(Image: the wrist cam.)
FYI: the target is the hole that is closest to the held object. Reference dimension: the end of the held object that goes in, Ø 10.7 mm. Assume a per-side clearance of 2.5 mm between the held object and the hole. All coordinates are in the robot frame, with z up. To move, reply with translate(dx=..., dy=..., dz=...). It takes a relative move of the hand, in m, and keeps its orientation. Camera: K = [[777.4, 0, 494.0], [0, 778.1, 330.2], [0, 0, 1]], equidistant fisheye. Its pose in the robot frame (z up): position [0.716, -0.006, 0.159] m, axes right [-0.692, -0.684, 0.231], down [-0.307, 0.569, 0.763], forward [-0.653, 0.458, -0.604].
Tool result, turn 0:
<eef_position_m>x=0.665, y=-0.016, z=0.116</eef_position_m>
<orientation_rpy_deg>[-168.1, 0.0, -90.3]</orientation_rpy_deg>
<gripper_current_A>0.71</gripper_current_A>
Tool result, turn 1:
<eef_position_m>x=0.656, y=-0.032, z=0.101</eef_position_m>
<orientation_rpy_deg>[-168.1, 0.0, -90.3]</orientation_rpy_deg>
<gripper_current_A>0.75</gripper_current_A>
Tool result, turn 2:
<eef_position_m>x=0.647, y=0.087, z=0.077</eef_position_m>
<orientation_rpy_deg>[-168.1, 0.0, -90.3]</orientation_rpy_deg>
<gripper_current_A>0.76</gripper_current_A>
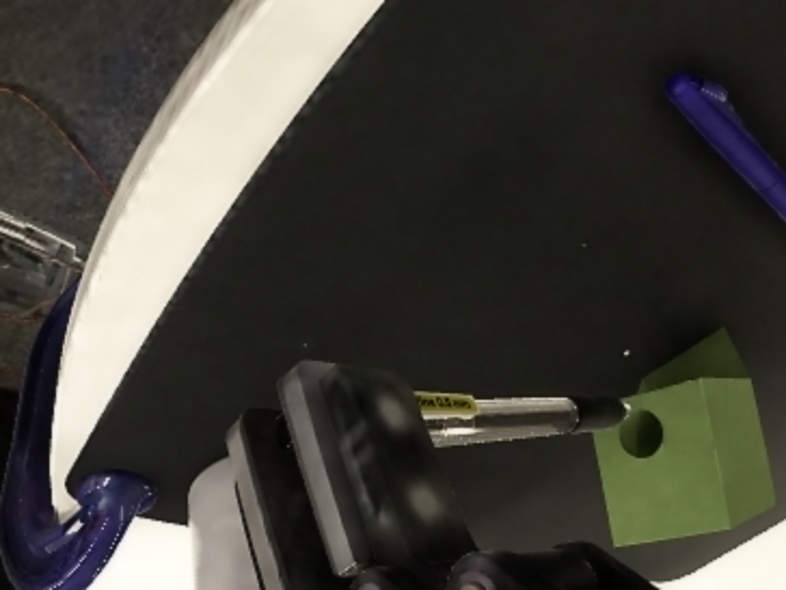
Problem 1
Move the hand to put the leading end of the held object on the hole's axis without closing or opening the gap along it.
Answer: translate(dx=-0.002, dy=0.002, dz=0.007)

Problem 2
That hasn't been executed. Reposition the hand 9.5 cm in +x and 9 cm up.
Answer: translate(dx=0.095, dy=0.000, dz=0.090)
